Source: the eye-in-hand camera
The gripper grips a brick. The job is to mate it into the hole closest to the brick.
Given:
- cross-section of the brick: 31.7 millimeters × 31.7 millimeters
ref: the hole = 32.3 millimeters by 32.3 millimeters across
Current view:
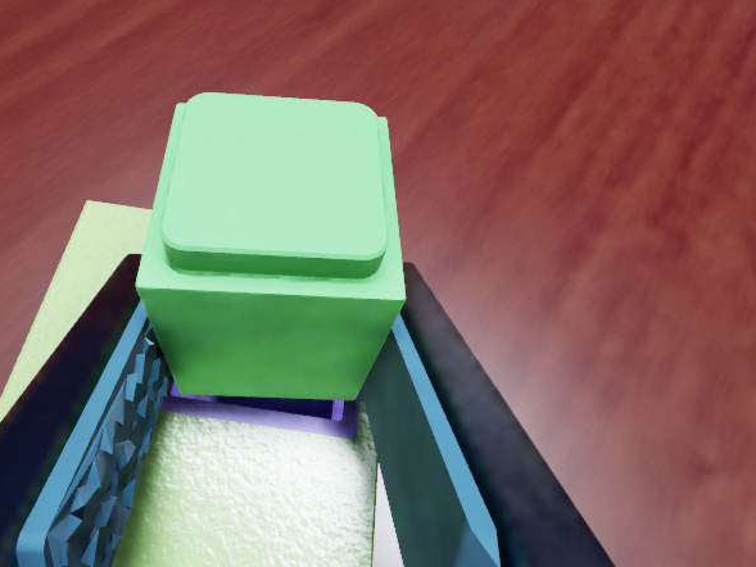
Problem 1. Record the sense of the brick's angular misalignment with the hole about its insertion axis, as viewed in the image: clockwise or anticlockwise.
anticlockwise
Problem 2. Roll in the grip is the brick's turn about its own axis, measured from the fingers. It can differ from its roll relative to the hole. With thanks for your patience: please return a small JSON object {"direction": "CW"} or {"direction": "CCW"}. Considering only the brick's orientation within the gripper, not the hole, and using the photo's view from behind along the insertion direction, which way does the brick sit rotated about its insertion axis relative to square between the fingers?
{"direction": "CW"}
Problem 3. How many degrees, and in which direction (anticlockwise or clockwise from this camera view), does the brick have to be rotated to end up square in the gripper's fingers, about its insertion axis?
2°, anticlockwise
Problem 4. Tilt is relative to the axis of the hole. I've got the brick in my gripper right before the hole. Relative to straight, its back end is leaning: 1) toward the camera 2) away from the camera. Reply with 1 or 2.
2
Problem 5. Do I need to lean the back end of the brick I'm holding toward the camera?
Yes.
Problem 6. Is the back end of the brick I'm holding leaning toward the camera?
No.
